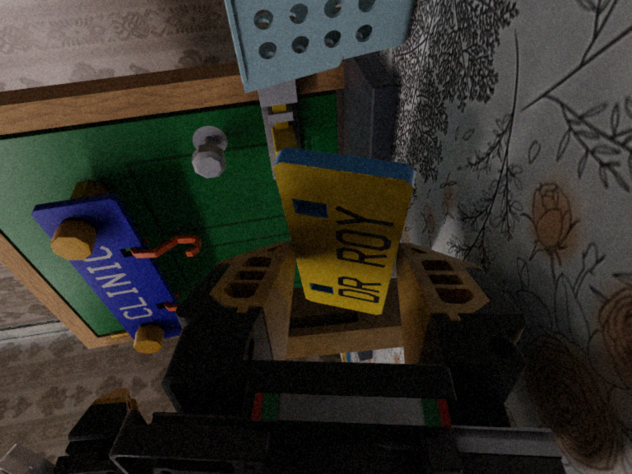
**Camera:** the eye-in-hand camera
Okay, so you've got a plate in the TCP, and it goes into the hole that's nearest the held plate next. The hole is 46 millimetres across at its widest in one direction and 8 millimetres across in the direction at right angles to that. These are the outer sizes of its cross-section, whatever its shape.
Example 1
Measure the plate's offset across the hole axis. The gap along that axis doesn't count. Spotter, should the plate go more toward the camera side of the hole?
No
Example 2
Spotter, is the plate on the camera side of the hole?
Yes
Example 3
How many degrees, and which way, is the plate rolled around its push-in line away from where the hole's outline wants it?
19.2° clockwise.
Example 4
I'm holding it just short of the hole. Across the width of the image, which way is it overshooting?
To the right.
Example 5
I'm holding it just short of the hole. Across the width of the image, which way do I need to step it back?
To the left.
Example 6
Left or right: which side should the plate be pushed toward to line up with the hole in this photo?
left
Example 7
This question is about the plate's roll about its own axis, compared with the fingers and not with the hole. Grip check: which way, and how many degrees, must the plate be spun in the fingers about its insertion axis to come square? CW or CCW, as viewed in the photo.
CCW 11.1°
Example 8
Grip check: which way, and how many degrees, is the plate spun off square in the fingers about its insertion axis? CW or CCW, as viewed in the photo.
CW 11.1°
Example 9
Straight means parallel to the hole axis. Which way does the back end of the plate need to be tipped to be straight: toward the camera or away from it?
The back end needs to be tipped away from the camera.
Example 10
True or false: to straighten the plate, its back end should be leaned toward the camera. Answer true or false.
false
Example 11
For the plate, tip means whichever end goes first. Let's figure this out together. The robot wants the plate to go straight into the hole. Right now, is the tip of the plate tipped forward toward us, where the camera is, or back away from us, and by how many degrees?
Back away from us, 11.7 degrees.
